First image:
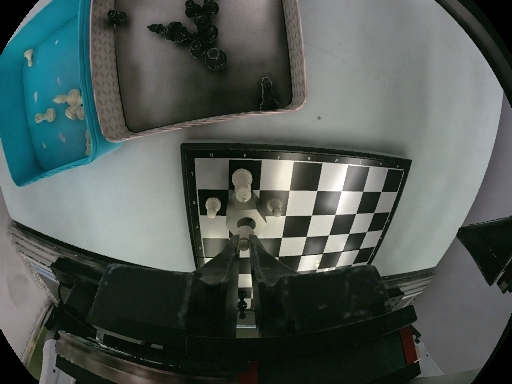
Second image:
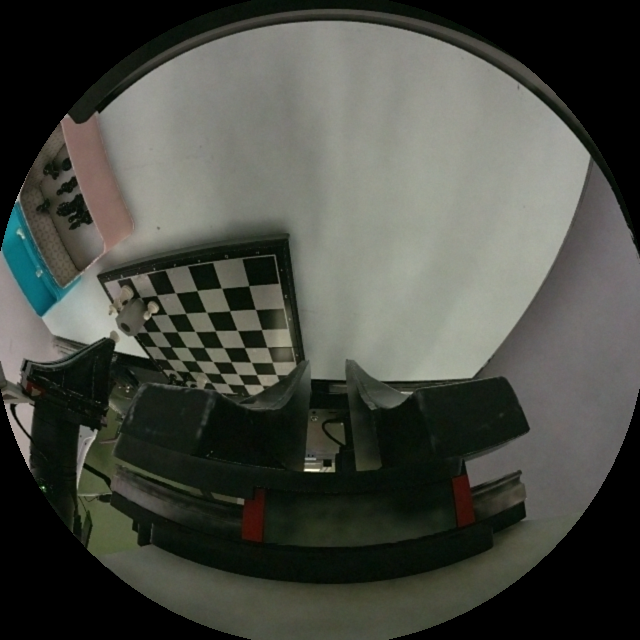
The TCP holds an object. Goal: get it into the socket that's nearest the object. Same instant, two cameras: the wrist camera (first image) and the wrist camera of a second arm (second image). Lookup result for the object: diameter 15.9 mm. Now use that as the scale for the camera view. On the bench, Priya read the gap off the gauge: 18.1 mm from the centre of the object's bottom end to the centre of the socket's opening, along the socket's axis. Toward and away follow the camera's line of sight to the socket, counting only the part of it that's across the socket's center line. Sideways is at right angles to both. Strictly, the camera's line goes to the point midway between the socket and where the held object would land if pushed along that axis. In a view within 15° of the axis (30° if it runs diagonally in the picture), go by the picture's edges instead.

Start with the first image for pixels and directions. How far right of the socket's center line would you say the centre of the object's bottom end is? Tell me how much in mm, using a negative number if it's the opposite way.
-1.8

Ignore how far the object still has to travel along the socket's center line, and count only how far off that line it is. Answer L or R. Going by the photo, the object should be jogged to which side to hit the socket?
R

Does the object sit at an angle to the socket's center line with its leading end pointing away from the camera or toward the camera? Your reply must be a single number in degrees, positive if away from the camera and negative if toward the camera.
+17

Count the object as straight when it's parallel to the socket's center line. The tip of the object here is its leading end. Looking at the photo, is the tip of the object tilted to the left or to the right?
To the right.

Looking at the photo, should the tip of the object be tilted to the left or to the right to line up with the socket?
To the left.

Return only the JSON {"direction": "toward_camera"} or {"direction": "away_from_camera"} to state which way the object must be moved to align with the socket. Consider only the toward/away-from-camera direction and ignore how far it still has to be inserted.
{"direction": "away_from_camera"}

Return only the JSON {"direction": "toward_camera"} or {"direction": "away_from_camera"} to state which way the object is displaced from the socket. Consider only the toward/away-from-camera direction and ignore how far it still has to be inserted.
{"direction": "toward_camera"}
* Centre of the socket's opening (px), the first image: [246, 225]
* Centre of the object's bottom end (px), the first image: [245, 234]
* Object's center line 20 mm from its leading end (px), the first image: [243, 245]
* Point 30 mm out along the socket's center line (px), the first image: [248, 247]
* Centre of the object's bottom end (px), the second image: [116, 335]
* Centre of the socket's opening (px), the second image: [125, 327]
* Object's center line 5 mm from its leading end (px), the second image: [113, 337]
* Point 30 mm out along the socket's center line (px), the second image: [113, 344]
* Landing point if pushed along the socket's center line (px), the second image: [123, 325]
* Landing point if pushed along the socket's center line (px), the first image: [244, 221]
